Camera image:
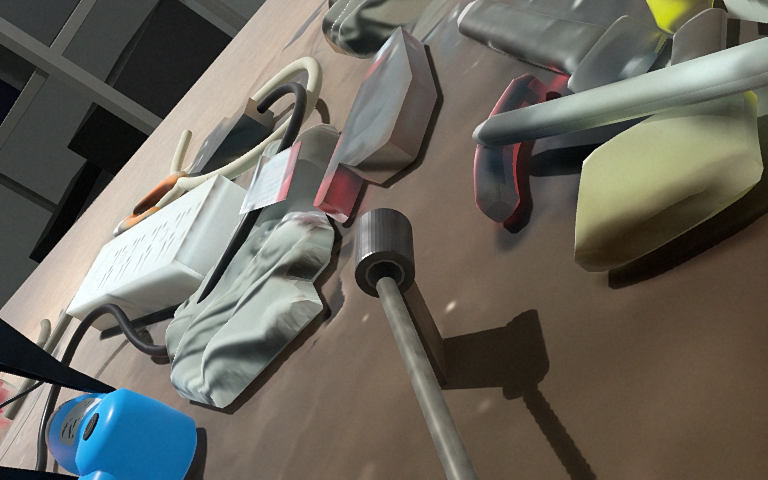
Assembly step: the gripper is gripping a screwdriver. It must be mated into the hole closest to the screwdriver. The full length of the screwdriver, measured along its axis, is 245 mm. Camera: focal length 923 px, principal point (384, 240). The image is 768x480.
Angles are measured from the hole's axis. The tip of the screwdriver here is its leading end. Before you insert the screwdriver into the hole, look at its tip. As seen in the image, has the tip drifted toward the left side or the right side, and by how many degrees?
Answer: The left side, 9 degrees
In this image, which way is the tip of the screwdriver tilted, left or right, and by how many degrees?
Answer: Left, 9 degrees
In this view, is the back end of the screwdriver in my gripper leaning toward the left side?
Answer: No
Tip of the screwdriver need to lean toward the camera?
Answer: Yes
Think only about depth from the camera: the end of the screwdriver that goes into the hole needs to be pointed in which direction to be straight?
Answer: Toward the camera
